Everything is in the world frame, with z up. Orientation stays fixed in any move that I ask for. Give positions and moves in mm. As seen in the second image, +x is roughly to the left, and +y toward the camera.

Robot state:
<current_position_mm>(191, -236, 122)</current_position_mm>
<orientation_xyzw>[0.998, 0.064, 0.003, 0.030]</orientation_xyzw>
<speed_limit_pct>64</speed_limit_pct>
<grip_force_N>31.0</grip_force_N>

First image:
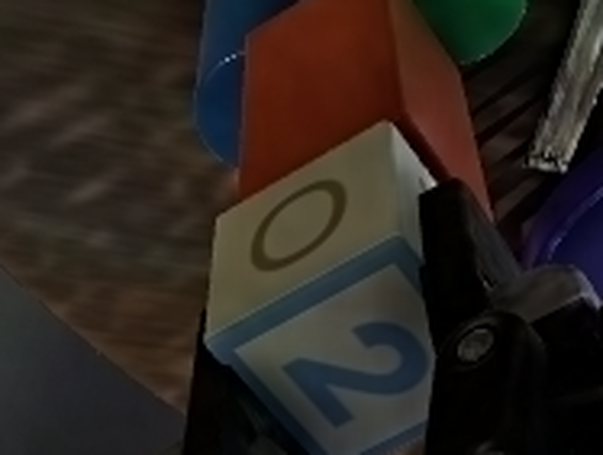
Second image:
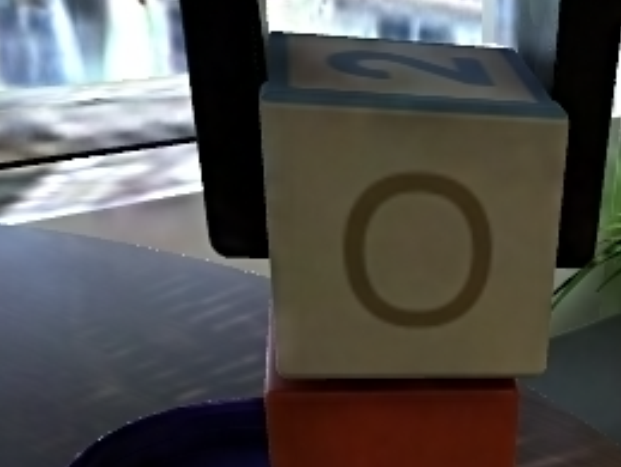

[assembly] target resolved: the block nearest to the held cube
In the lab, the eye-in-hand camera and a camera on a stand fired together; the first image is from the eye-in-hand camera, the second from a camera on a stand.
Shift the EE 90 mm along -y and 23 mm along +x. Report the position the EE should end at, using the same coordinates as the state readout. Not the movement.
(214, -326, 122)
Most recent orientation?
[0.998, 0.064, 0.003, 0.030]
